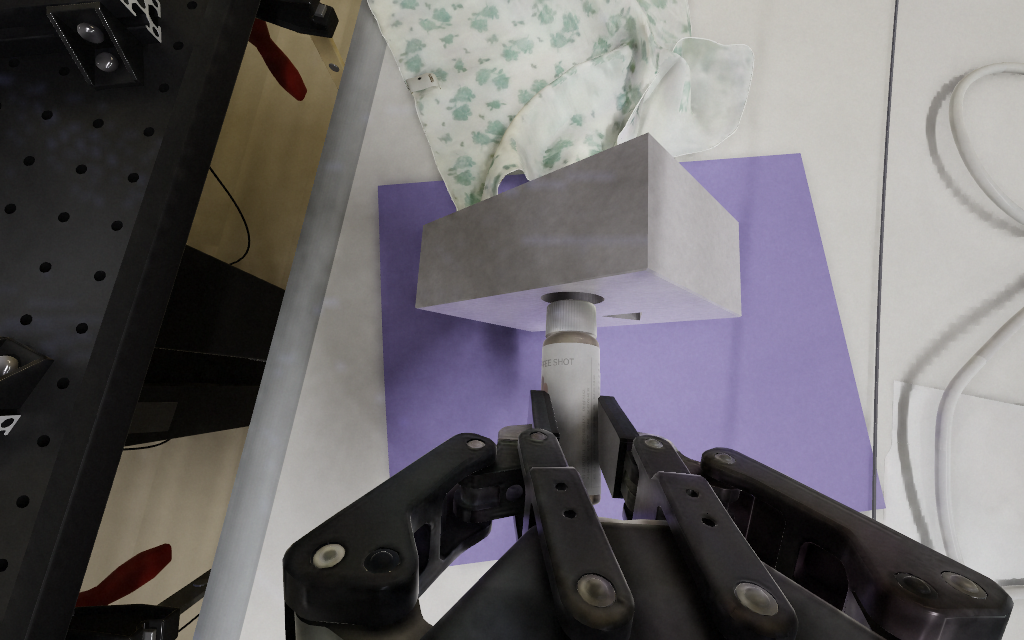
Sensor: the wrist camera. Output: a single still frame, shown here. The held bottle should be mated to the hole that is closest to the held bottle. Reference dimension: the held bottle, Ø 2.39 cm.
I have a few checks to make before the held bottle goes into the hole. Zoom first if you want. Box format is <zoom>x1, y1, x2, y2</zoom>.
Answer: <zoom>450, 260, 710, 520</zoom>
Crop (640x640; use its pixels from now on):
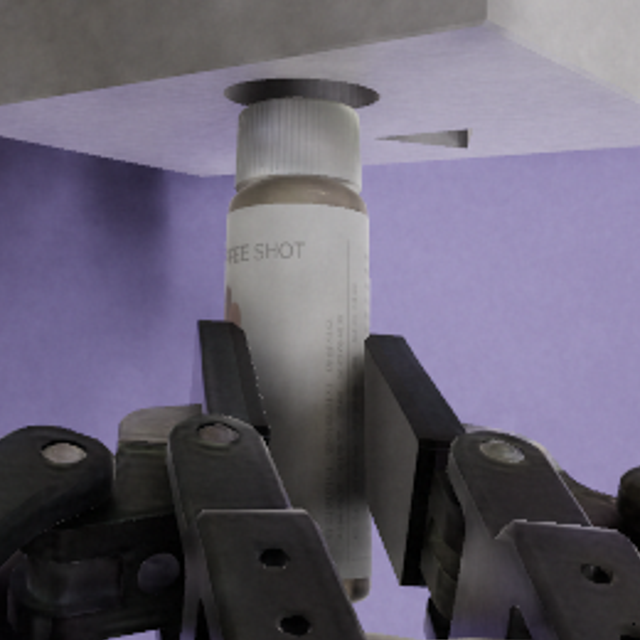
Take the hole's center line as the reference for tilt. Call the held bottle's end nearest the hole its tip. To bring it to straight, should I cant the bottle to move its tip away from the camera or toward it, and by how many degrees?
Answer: Tip toward the camera, 6.6°
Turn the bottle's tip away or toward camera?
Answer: toward
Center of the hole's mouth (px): [300, 96]
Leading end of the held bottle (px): [298, 114]
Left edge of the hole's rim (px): [222, 94]
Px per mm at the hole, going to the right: 5.8
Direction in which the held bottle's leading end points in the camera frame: [0.05, -0.96, 0.28]
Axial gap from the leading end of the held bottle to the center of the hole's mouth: 2.7 mm
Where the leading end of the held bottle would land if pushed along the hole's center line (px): [298, 99]
